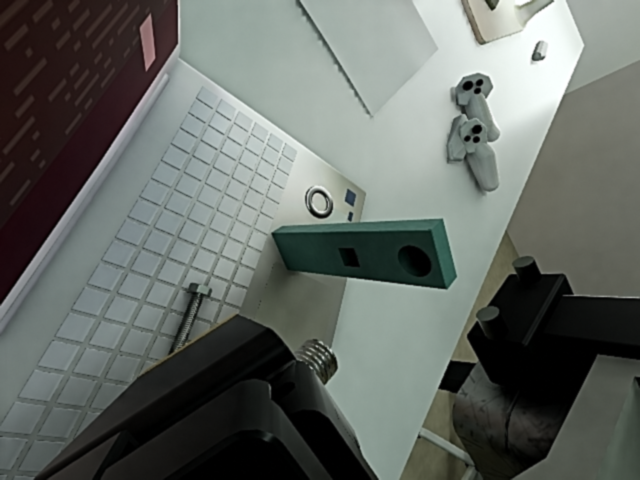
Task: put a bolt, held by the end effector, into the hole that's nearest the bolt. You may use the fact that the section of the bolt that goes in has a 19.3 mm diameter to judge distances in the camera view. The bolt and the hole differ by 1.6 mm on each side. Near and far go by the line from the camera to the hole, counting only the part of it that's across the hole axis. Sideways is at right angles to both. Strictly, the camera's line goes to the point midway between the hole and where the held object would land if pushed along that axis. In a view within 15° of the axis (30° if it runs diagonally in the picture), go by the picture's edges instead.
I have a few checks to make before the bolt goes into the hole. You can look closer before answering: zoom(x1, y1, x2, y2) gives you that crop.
zoom(280, 200, 490, 410)
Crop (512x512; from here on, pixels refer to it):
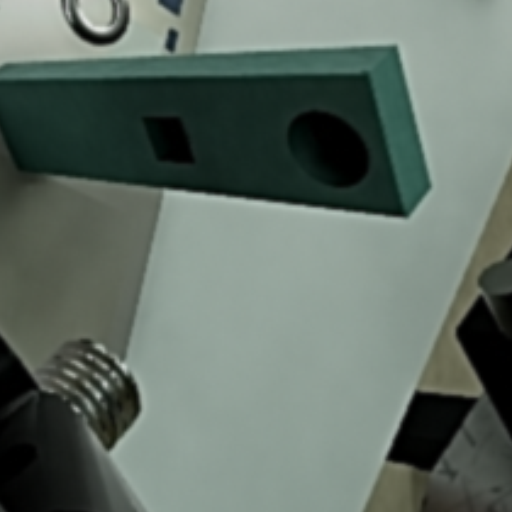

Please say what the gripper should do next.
Tilt the bolt's back end 6° further from the camera, pivoting on its leading end. Then push it straight in.

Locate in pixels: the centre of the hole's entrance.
(326, 149)

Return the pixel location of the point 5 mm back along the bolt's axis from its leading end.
(88, 394)

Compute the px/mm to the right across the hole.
4.1

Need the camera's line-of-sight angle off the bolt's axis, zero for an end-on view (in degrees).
60°

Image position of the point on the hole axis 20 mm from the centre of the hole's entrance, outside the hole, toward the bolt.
(286, 192)

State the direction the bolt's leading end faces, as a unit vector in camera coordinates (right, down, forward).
[0.61, -0.41, 0.68]

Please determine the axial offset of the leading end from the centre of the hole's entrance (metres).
0.0860 m

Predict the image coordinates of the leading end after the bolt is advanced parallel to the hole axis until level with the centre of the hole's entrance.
(325, 148)
